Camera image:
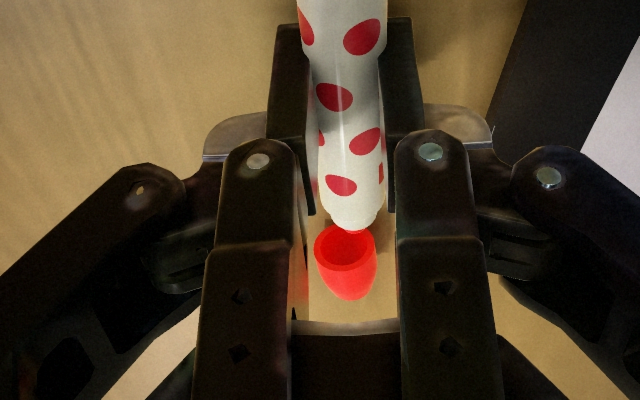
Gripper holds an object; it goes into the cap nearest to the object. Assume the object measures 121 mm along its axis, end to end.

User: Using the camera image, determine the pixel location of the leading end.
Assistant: (354, 225)

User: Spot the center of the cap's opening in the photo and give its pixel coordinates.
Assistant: (343, 246)

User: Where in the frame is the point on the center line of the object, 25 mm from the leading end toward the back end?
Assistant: (351, 172)

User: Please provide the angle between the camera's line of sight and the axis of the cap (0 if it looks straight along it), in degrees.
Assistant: 38

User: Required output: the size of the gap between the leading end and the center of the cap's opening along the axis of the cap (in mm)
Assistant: 7

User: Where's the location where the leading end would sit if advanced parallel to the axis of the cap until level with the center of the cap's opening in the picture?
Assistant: (357, 240)

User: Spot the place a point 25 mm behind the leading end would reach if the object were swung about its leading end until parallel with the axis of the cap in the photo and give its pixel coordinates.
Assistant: (342, 163)

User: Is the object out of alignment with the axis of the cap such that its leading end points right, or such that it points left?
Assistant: left

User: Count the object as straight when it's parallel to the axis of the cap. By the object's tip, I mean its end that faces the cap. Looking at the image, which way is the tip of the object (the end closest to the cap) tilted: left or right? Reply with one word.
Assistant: left

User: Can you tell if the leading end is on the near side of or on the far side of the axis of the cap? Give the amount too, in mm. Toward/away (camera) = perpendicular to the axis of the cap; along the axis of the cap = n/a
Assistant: 1 mm to the far side

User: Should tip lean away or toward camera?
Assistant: toward

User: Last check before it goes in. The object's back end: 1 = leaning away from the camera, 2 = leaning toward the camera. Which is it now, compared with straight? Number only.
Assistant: 2
